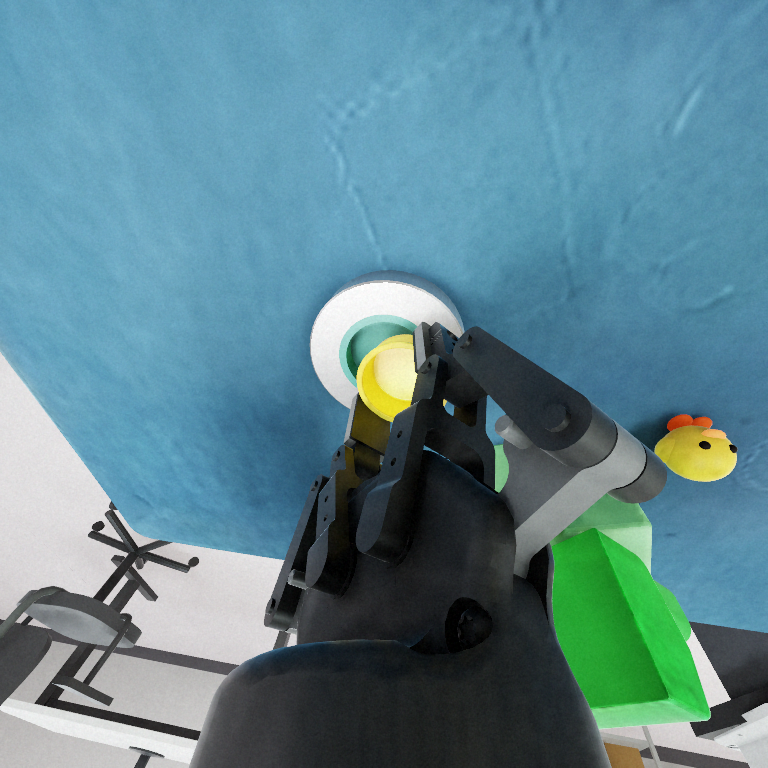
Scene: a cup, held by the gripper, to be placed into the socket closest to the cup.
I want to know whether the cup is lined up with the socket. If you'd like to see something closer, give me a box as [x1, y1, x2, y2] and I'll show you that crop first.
[280, 270, 490, 480]
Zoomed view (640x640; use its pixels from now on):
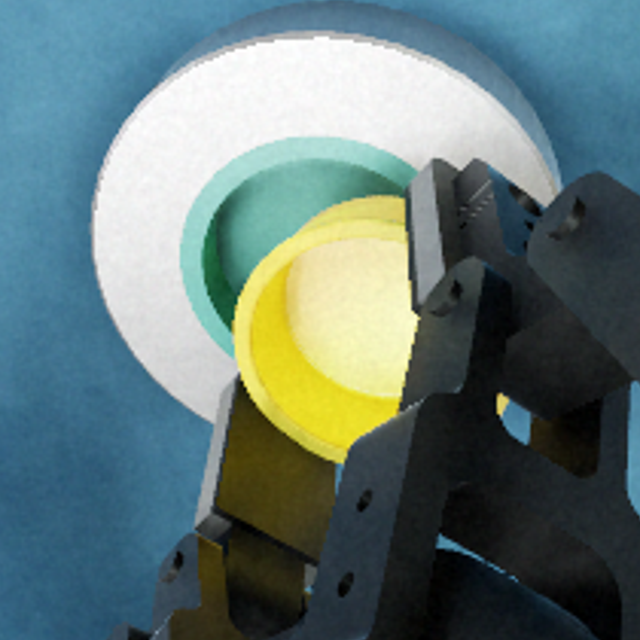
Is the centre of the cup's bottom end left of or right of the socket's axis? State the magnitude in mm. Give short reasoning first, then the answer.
Leading end at (387, 303), socket at (323, 275)
Gap along the axis ≈ 5.4 mm
Pushed straight in, it lands at (390, 288)
Its miss has a component of 67.8 px right
Scale that way ≈ 5.42 px/mm
Offset = 67.8 / 5.42 = 12.5 mm
Answer: right, 12.5 mm
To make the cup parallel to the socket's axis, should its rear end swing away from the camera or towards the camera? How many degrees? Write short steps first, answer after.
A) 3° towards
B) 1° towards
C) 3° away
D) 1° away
Leading end at (387, 303)
10 mm back along its center line: (379, 329)
If it were straight, that would be at (383, 333)
The difference has a component of 2.4 px towards the camera
At about 4.92 px/mm, that's 2.4 / 4.92 = 0.5 mm
Its rear end leans asin(0.5 / 10) = 3° that way, so its leading end points away from the camera
Answer: C
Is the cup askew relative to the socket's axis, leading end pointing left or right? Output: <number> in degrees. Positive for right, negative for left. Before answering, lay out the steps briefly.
Leading end at (387, 303)
10 mm back along its center line: (379, 329)
If it were straight, that would be at (383, 333)
The difference has a component of 4.2 px left
At about 5.85 px/mm, that's 4.2 / 5.85 = 0.7 mm
Its rear end leans asin(0.7 / 10) = 4° that way, so its leading end points right
Answer: 4
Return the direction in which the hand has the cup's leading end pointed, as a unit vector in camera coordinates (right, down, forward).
[0.20, -0.49, 0.85]
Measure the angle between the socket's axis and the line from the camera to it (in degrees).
30°
